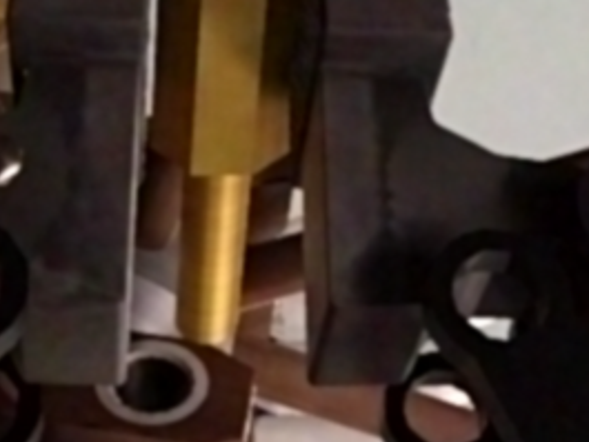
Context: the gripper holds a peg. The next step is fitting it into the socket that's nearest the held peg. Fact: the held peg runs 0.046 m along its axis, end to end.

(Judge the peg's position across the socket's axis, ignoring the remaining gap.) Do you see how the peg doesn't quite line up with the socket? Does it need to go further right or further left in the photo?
It needs to go further left.
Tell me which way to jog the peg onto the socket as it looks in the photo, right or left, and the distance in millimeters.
Left, 3.9 millimeters
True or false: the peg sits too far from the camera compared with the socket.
True
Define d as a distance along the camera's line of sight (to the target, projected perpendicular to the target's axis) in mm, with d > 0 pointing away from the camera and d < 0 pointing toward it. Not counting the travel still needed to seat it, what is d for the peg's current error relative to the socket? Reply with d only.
1.8
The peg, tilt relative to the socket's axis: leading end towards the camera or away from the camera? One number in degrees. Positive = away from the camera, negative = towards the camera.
1
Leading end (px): (204, 328)
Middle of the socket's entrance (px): (152, 382)
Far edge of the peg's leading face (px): (206, 306)
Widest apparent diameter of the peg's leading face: 62 px
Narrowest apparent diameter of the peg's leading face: 45 px
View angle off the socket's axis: 43°
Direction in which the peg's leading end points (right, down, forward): [-0.12, 0.82, 0.56]
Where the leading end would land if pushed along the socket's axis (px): (201, 367)
